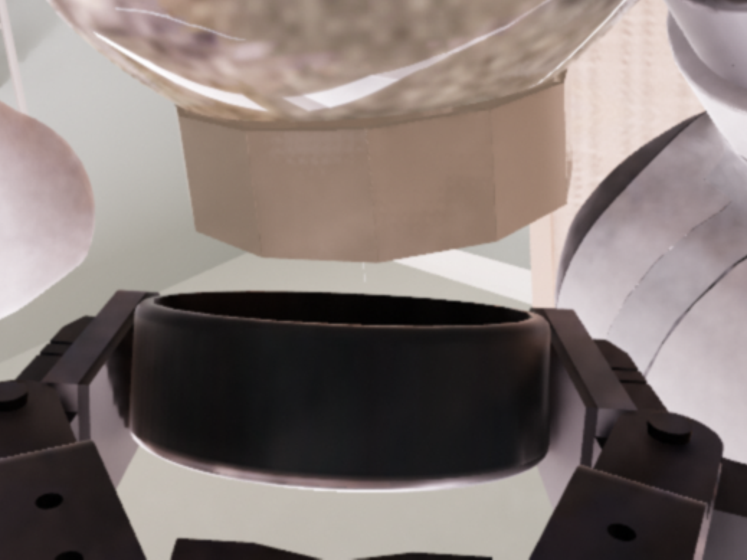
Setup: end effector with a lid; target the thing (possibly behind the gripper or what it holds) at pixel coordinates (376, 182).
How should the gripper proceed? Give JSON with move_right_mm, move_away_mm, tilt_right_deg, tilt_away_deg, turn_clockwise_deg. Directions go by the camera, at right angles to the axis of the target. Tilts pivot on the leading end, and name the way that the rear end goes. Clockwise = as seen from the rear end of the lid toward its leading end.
{"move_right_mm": 7.5, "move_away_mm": -0.9, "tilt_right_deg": 7, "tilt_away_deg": 23, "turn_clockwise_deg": 0}
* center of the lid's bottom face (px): [340, 305]
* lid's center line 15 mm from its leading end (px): [337, 400]
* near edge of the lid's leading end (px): [349, 326]
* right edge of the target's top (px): [569, 165]
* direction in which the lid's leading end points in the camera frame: [0.04, -0.99, 0.10]
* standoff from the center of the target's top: 20.7 mm
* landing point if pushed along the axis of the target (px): [328, 185]
